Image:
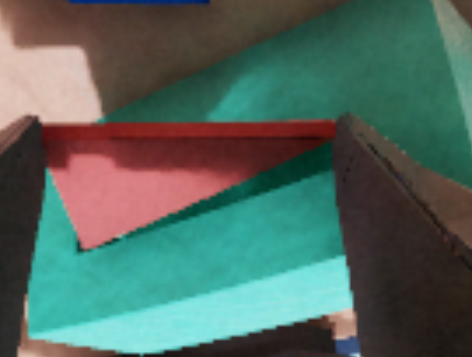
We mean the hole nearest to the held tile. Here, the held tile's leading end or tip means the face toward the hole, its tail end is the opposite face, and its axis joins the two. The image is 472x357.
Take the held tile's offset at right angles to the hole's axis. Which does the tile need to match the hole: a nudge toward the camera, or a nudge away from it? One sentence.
It needs a nudge away from the camera.

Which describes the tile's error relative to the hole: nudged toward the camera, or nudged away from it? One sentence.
It's nudged toward the camera.

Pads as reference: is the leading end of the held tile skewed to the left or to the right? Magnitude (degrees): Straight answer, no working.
45.3° right

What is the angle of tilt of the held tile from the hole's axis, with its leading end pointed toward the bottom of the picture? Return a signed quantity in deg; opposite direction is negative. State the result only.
0.8

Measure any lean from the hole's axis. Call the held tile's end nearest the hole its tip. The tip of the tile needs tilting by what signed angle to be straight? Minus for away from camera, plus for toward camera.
-10.4°

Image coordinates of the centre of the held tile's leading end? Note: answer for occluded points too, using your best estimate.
(192, 196)

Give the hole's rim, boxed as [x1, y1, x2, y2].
[75, 120, 367, 255]

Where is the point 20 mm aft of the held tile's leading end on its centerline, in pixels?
(125, 169)

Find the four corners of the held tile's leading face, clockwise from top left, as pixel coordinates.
(88, 236), (334, 121), (336, 138), (87, 250)

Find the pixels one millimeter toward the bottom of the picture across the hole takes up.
4.1

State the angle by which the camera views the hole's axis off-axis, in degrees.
41.1

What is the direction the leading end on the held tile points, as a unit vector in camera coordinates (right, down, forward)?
[0.70, 0.41, 0.58]

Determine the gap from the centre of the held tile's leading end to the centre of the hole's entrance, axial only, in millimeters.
6.8

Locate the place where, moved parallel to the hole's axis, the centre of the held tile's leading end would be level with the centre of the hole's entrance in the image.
(210, 203)

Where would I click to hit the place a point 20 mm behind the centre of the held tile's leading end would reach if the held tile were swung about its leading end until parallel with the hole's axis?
(134, 174)
